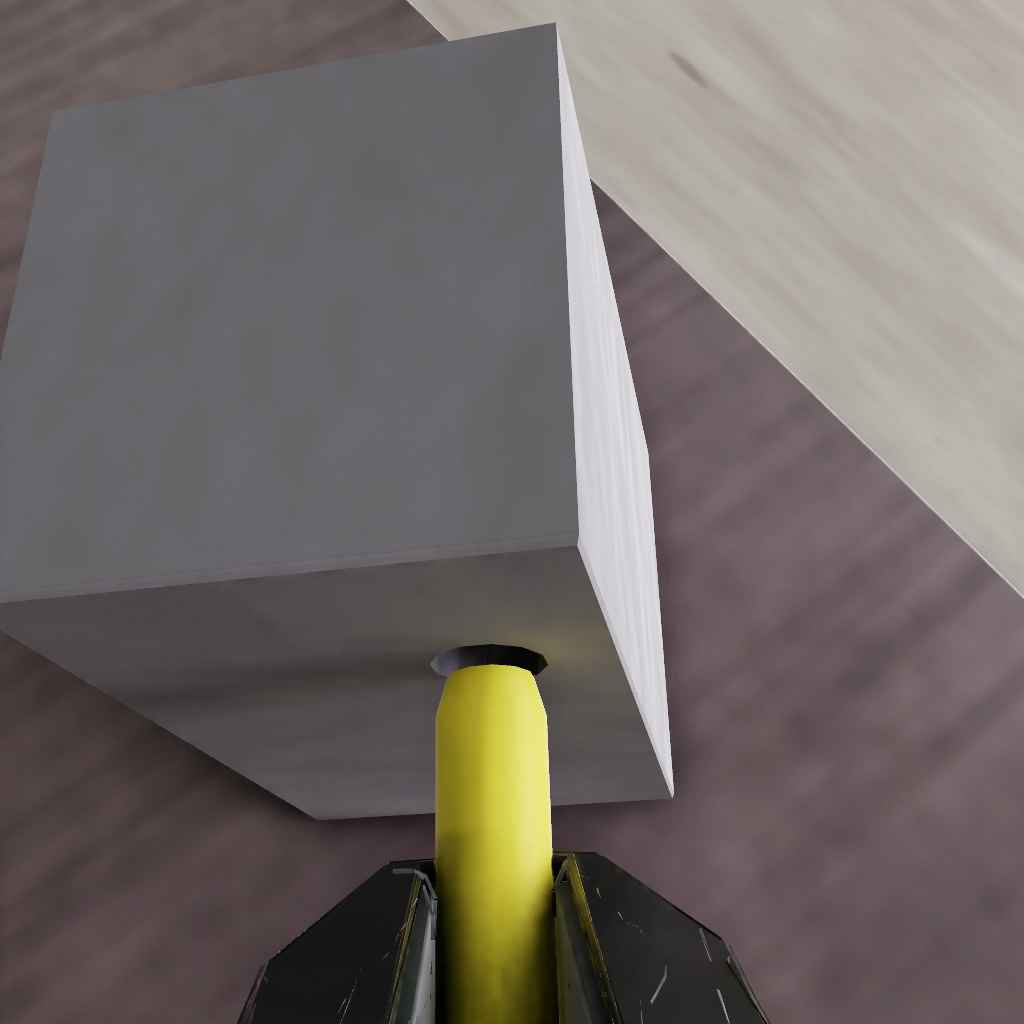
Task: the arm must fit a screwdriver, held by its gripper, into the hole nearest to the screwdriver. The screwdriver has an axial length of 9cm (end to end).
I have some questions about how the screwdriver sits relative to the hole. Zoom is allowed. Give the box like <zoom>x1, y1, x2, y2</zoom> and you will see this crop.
<zoom>190, 474, 740, 1024</zoom>
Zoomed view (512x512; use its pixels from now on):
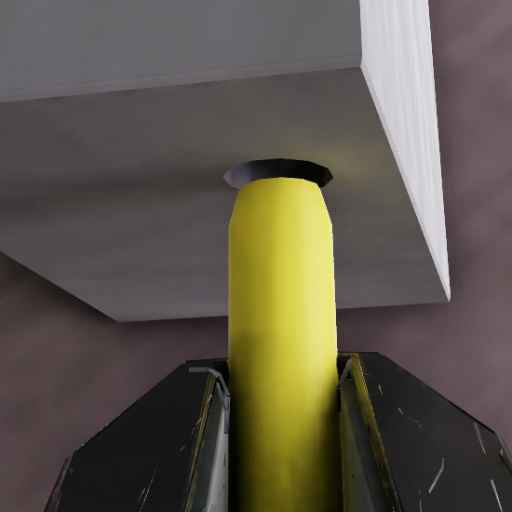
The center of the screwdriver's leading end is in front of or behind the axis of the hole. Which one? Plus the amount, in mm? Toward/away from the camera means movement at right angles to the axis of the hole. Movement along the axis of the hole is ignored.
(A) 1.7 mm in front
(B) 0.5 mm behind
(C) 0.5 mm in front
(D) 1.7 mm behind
A
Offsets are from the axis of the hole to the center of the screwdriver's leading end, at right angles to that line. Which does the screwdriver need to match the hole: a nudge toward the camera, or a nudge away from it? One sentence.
It needs a nudge away from the camera.
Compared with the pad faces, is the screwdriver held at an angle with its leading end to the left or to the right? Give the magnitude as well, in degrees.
0°
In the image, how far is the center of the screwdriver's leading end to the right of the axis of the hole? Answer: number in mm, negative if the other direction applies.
0.1
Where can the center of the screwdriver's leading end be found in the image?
(279, 190)
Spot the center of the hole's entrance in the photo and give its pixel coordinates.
(278, 177)
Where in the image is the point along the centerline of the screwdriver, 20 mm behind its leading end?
(284, 449)
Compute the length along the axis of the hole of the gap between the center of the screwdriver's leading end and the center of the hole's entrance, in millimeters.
1.7 mm
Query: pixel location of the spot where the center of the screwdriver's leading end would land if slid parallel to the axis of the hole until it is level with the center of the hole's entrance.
(279, 170)
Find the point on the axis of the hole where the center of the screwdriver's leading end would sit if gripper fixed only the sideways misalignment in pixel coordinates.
(278, 196)
